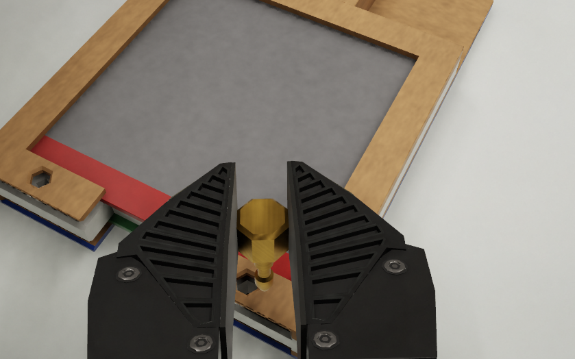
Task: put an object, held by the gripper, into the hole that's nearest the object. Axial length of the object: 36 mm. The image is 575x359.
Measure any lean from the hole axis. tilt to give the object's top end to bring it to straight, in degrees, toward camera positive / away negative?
+9°
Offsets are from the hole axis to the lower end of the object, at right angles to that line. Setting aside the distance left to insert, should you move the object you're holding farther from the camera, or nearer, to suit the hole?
Farther
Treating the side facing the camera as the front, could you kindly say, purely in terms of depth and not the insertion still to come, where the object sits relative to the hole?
In front of it
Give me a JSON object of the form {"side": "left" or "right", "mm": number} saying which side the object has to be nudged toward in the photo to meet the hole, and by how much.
{"side": "left", "mm": 6}
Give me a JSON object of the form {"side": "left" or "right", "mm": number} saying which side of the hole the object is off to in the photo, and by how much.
{"side": "right", "mm": 6}
